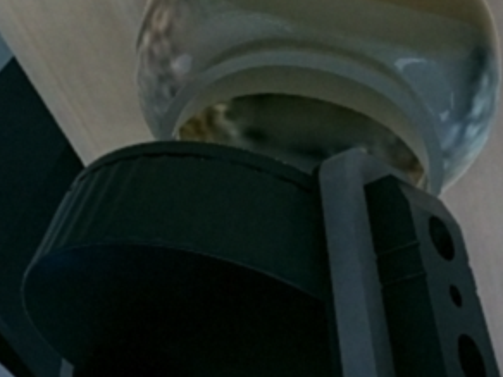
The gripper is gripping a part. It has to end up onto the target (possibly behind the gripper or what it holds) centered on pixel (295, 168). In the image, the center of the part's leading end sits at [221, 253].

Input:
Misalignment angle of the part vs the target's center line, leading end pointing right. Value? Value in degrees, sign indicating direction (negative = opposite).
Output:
1

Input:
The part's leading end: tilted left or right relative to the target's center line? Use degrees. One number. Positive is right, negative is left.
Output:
1

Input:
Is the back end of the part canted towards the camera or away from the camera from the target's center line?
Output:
Away

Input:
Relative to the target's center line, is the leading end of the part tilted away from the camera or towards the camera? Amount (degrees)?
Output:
Towards, 5°

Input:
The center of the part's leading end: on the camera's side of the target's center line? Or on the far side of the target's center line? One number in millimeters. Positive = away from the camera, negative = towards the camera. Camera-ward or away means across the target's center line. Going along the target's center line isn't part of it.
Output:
4.7

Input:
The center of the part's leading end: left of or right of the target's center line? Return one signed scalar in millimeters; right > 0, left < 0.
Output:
-11.5

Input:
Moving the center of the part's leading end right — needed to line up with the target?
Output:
Yes

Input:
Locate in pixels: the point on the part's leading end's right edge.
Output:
[384, 294]

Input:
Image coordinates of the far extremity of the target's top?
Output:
[274, 255]

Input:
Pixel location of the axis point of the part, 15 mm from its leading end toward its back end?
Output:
[202, 327]

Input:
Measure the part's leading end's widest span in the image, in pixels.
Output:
331 px

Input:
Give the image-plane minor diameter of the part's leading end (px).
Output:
182 px

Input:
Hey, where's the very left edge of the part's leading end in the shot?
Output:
[68, 215]

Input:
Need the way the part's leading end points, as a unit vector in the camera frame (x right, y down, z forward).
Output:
[0.21, -0.62, 0.76]

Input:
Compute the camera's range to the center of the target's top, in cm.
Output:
13.2 cm

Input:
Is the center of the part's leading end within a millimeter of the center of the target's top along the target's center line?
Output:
No

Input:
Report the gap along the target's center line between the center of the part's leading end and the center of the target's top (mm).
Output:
22.3 mm

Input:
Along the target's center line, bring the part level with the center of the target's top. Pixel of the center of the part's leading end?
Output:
[242, 172]
